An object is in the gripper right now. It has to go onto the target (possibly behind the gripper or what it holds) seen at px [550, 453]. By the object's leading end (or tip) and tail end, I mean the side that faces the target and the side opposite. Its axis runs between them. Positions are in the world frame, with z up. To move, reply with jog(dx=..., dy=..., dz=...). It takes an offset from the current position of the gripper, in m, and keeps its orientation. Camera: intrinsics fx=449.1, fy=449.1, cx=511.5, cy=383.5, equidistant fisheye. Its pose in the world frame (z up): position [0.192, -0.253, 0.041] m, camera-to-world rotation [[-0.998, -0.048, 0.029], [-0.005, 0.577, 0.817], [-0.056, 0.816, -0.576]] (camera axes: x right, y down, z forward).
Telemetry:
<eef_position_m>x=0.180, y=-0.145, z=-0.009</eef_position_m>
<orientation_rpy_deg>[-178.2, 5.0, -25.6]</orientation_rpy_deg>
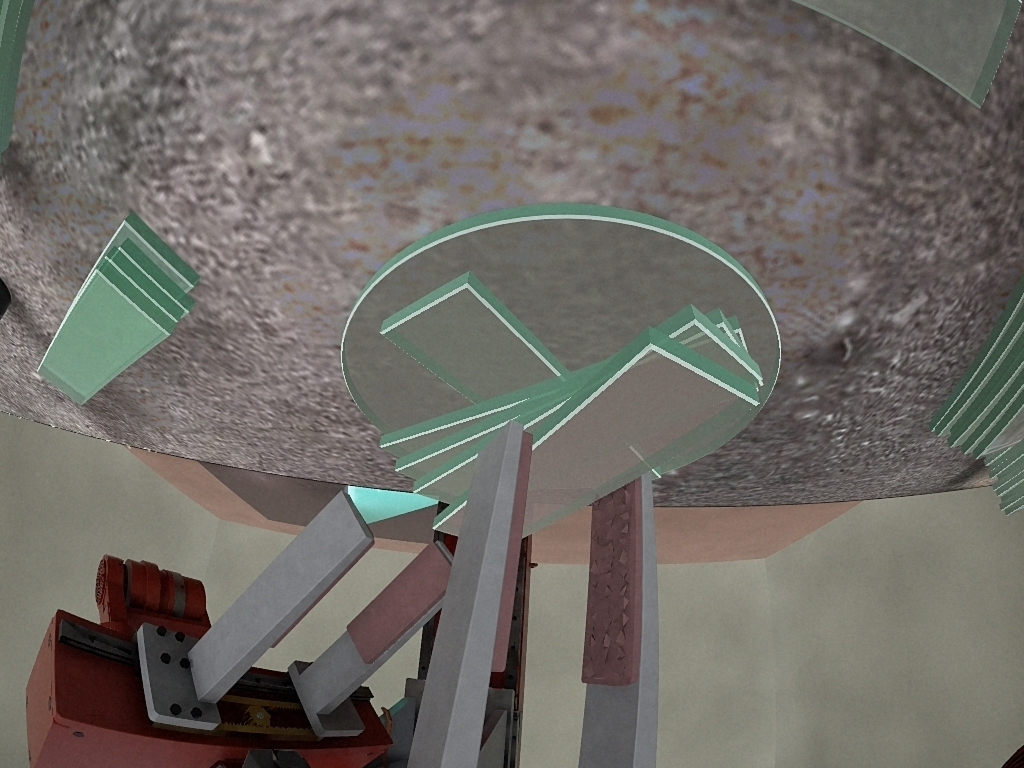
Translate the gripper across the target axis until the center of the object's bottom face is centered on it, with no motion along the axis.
jog(dx=0.000, dy=0.000, dz=0.000)
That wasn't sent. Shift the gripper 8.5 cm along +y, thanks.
jog(dx=0.000, dy=0.085, dz=0.000)
